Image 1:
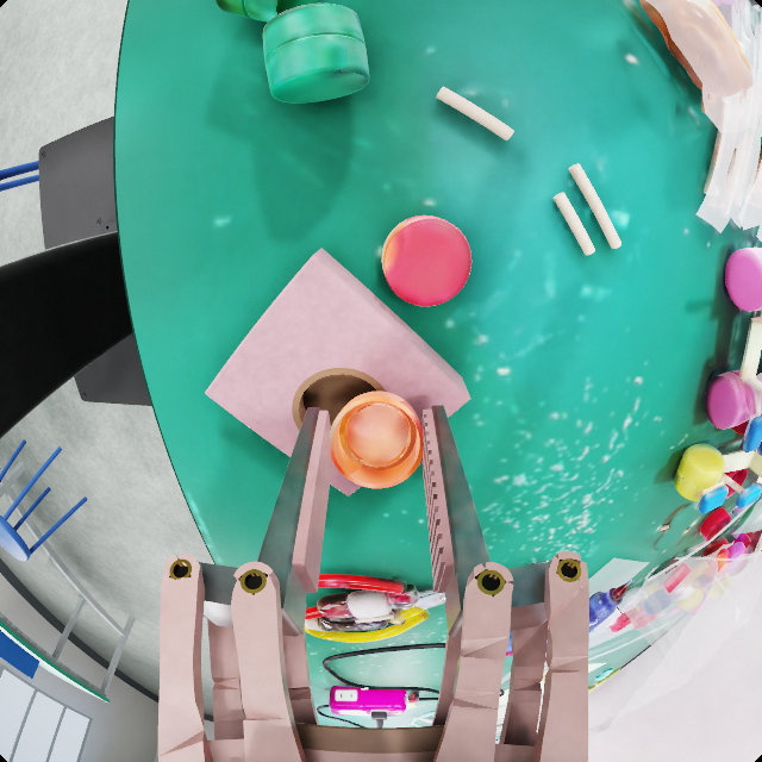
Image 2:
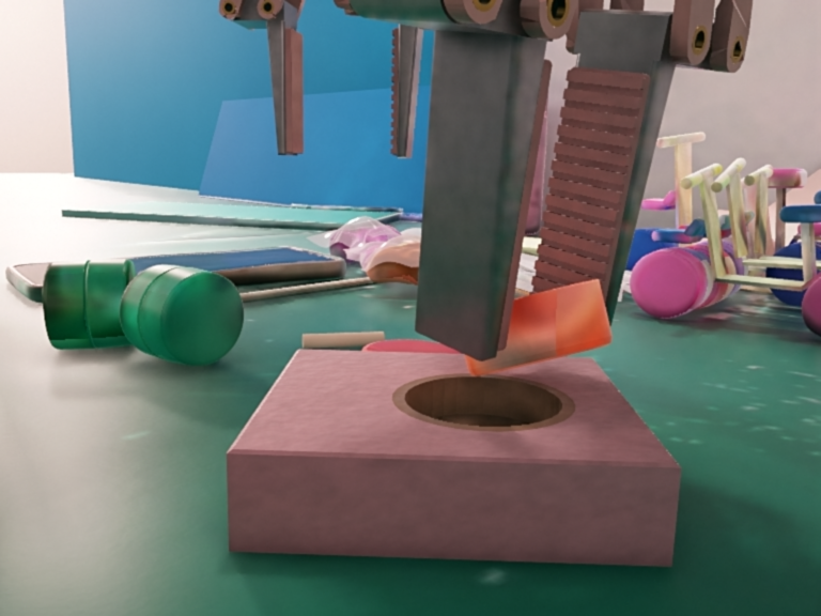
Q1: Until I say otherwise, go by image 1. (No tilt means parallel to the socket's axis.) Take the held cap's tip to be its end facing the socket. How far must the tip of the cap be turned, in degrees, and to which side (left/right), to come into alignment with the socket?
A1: 2 degrees, left
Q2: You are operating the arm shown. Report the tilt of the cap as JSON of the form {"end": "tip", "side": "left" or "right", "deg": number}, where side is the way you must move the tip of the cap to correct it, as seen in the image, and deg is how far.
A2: {"end": "tip", "side": "left", "deg": 2}
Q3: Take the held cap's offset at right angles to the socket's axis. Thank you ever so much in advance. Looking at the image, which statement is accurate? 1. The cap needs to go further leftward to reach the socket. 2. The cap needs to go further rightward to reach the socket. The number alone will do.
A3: 1
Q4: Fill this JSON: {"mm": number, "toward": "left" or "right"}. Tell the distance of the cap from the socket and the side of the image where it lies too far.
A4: {"mm": 14, "toward": "right"}
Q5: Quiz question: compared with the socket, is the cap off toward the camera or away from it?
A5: Away from it
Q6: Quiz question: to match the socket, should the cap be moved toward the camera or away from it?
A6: Toward it
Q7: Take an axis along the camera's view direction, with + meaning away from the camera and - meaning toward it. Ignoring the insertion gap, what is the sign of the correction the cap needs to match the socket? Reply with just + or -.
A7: -
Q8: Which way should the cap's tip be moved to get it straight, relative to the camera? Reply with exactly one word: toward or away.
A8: toward
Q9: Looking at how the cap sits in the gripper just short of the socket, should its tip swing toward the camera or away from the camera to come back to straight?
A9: Its tip should swing 22° toward the camera.
